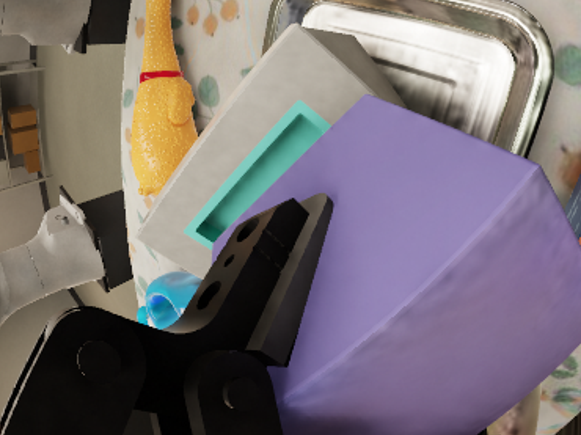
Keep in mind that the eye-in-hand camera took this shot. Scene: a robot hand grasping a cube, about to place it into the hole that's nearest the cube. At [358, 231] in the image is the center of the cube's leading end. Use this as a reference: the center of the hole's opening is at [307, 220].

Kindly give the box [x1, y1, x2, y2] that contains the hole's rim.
[194, 108, 413, 301]
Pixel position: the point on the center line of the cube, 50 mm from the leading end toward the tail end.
[427, 329]
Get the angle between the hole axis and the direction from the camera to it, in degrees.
32°
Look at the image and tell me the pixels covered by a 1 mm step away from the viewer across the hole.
1.9
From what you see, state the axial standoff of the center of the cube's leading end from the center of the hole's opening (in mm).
33.1 mm
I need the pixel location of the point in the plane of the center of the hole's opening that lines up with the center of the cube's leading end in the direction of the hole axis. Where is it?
[337, 190]
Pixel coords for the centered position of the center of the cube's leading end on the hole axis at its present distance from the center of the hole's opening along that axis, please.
[320, 266]
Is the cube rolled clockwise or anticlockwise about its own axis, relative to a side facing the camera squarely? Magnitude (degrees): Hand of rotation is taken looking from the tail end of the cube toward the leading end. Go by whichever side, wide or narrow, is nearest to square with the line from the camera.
anticlockwise, 15°
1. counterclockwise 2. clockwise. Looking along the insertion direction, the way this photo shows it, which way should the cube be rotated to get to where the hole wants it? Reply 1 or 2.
1
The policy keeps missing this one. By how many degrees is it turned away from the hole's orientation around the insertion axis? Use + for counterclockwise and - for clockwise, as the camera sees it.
-4°
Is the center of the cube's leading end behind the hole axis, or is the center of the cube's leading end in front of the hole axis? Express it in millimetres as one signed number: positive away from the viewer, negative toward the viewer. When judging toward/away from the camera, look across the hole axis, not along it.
-9.1
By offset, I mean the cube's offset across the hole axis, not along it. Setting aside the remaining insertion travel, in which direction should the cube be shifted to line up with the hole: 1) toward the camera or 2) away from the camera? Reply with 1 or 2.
2
